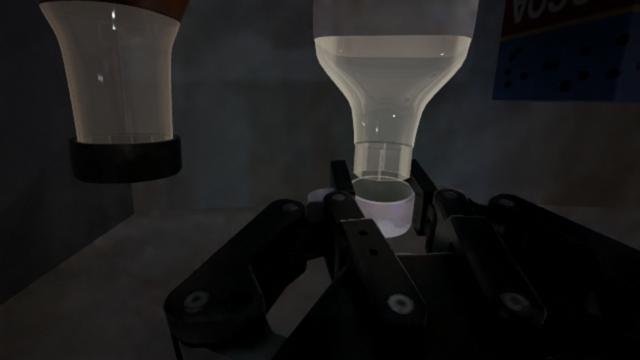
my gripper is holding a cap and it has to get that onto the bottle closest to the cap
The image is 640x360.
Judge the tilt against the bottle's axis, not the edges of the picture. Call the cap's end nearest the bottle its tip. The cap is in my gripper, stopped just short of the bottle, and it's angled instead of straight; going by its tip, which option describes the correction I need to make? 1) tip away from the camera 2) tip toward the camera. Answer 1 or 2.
1
